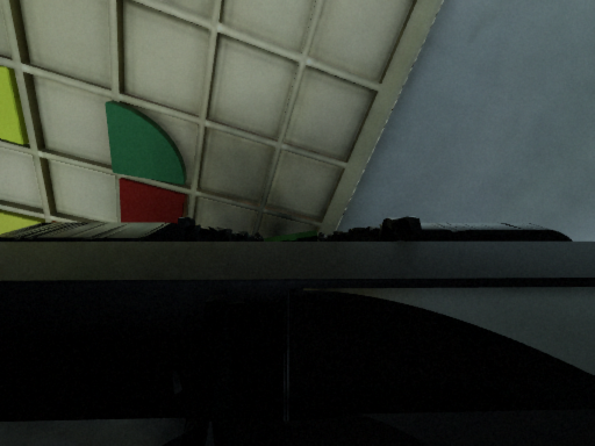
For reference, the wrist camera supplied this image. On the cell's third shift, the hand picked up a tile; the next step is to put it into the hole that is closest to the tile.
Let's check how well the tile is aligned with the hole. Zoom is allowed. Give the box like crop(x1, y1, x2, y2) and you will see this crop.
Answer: crop(220, 170, 390, 340)
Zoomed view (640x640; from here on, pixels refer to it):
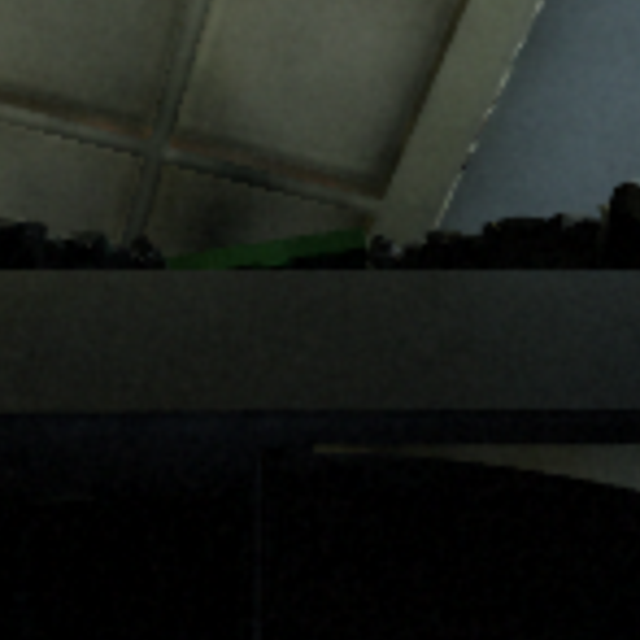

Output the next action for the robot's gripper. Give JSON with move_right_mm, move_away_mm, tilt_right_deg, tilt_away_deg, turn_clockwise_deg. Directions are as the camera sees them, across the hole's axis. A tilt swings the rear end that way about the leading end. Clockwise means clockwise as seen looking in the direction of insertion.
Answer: {"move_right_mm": -3.6, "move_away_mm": 1.1, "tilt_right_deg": 0, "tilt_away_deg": 1, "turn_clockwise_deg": 27}
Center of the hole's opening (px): (241,277)
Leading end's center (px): (269,334)
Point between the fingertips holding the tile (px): (266,320)
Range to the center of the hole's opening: 12.1 cm
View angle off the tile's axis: 38 deg
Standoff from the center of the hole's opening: 13 mm
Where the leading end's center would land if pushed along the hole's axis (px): (268,270)
